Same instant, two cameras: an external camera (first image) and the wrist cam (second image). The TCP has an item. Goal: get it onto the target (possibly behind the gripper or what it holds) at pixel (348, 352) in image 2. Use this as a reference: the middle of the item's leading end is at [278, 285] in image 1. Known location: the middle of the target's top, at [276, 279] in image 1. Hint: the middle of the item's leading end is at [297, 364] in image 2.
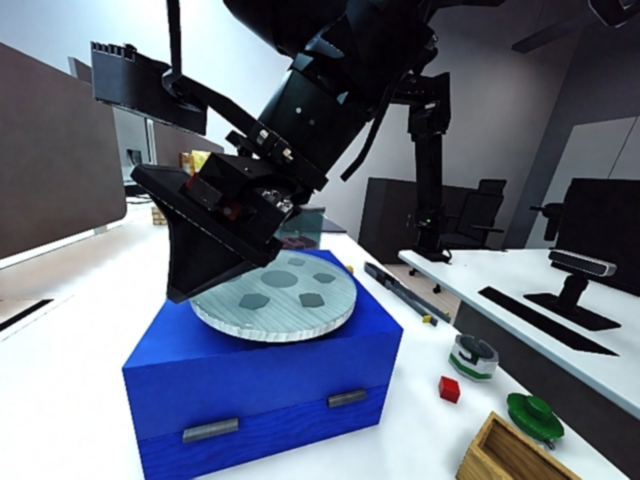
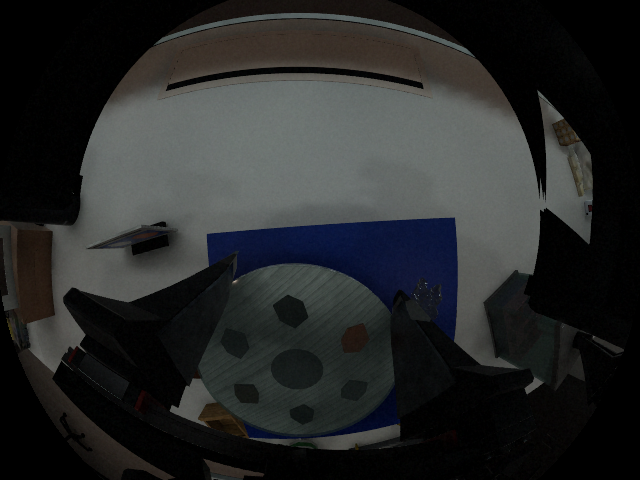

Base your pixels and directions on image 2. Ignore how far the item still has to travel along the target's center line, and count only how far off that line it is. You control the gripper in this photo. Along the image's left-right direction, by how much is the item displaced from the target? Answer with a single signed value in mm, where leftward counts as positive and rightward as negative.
+32.6 mm
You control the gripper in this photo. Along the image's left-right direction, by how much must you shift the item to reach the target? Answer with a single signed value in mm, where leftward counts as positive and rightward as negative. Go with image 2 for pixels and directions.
-32.6 mm
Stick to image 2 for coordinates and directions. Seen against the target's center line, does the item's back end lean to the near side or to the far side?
Far side
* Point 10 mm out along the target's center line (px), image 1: [277, 270]
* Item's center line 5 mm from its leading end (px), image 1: [279, 279]
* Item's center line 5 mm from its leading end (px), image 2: [297, 369]
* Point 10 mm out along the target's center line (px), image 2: [351, 360]
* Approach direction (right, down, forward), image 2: [-0.06, 0.01, 1.00]
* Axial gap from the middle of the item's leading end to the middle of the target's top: 12.4 mm
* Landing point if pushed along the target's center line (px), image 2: [297, 355]
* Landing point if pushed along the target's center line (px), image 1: [278, 298]
